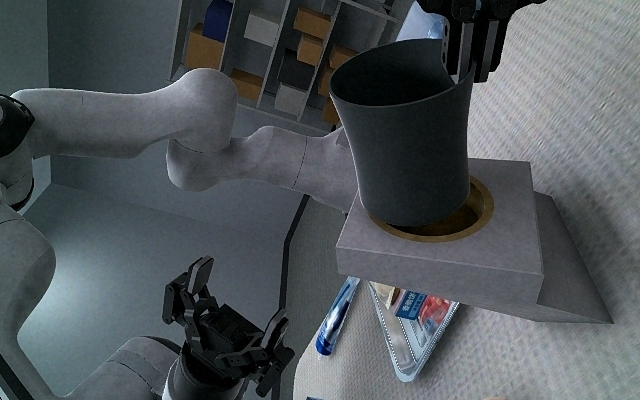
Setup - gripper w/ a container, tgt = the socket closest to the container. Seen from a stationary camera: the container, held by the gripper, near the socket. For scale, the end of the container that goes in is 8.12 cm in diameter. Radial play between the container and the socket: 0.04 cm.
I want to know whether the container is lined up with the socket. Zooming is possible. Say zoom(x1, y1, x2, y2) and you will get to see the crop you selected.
zoom(260, 0, 530, 270)
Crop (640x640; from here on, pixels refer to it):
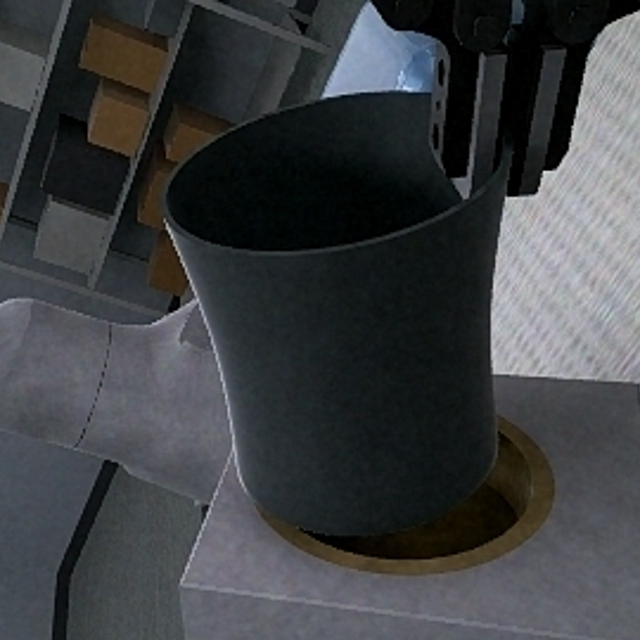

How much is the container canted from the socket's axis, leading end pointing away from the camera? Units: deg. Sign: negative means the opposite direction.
+4

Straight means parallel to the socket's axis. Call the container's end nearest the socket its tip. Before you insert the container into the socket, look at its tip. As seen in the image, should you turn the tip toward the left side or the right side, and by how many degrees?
The left side, 6 degrees

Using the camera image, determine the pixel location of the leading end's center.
(363, 449)

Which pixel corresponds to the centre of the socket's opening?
(396, 472)

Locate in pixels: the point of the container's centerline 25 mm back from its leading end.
(355, 387)

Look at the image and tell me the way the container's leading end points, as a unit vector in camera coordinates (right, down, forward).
[0.23, 0.74, 0.63]

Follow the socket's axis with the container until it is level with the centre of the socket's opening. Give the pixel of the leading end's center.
(363, 469)

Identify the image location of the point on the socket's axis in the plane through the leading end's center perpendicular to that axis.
(397, 452)

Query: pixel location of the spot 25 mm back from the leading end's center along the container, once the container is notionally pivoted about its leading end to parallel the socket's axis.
(365, 383)
